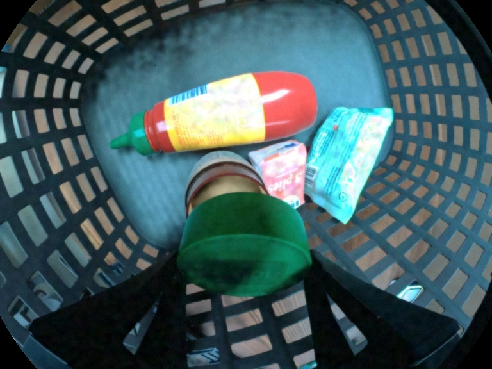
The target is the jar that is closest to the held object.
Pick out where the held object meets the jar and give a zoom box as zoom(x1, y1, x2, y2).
zoom(140, 120, 320, 300)
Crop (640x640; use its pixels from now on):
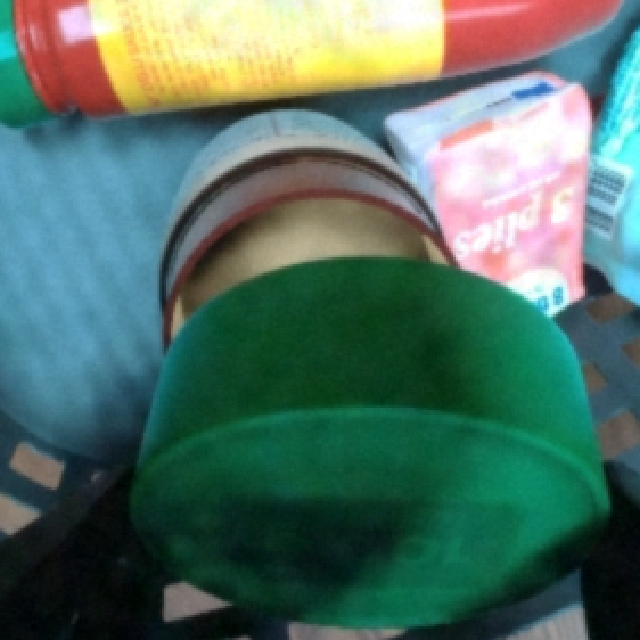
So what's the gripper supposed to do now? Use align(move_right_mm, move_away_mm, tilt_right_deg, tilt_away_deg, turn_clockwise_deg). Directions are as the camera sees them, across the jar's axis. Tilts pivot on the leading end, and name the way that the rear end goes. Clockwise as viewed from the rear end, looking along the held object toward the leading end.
align(-4.3, -3.5, 15, -16, 0)
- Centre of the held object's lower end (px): (371, 418)
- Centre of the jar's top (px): (321, 342)
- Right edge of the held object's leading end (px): (581, 392)
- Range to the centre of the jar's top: 12.8 cm
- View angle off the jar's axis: 28°
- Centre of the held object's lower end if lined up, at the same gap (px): (339, 408)
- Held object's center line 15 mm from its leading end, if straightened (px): (391, 475)
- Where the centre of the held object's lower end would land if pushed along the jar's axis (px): (348, 351)
